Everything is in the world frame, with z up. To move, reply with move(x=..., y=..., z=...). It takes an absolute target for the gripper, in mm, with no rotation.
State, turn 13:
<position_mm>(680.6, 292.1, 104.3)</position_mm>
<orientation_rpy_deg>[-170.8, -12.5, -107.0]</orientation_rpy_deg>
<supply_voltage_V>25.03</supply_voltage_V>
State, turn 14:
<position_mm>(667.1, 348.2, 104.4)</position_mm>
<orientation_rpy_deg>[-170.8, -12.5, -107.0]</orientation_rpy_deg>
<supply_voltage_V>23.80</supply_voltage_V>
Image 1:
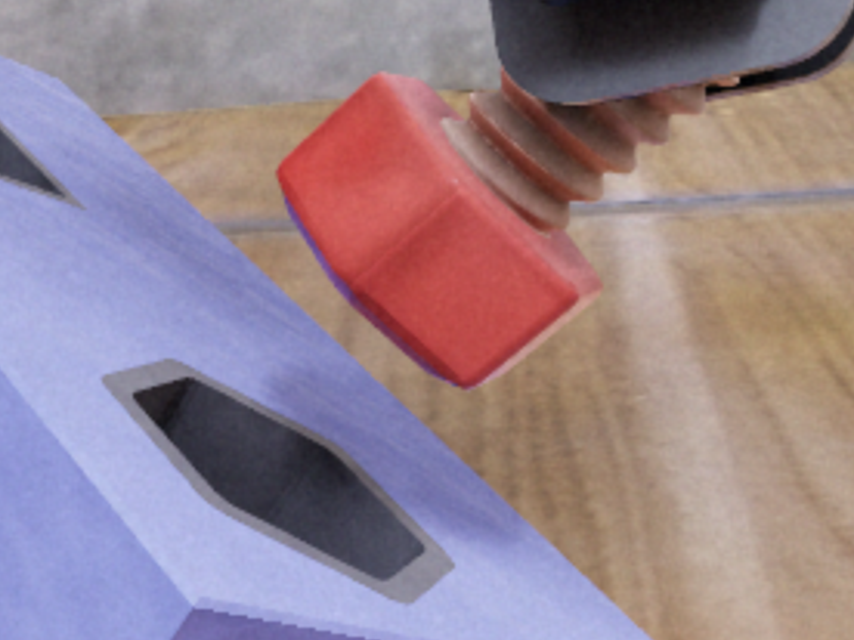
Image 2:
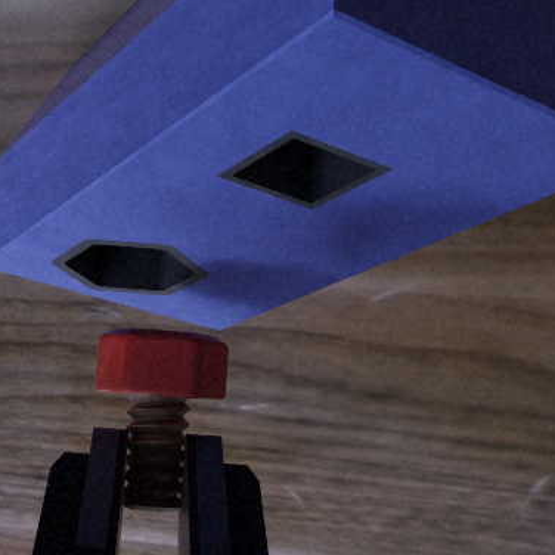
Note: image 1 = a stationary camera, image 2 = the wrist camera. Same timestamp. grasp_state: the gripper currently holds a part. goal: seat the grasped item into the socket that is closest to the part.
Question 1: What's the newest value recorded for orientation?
[-170.8, -12.5, -107.0]

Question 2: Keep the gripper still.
move(x=667.1, y=348.2, z=104.4)
